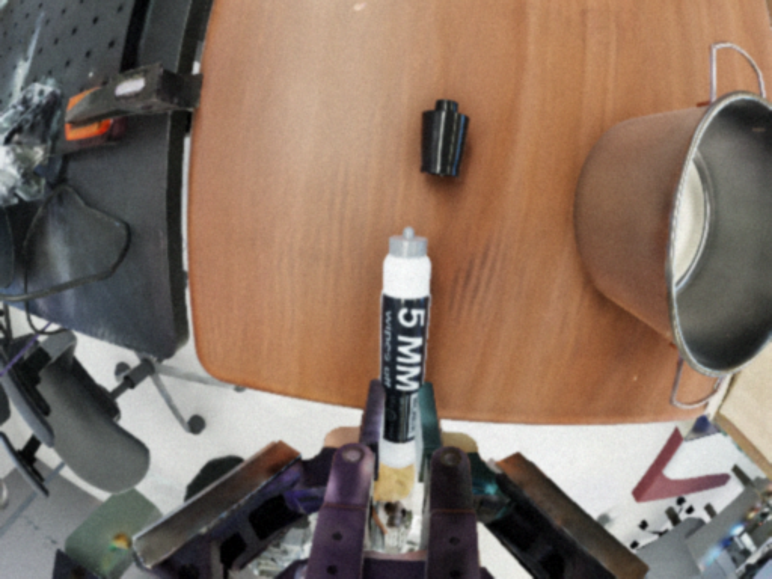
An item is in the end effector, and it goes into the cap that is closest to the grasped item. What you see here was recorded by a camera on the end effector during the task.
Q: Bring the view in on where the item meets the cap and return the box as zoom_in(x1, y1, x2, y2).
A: zoom_in(300, 130, 530, 360)
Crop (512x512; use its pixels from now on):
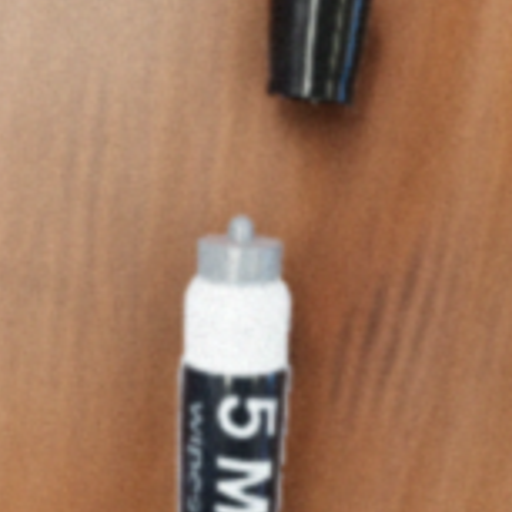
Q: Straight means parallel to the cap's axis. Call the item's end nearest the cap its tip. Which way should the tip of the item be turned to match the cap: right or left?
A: Right
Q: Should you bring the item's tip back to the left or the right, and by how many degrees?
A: The right, 4°
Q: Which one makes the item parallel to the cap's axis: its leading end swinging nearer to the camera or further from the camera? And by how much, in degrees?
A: Nearer, 1 degree
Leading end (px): (241,215)
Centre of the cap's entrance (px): (309,100)
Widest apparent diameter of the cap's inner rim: 82 px
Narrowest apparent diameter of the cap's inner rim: 2 px
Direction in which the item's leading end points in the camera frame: [0.03, -0.95, -0.30]
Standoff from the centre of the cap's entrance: 19 mm
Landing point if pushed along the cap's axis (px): (255,90)
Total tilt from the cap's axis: 4 degrees
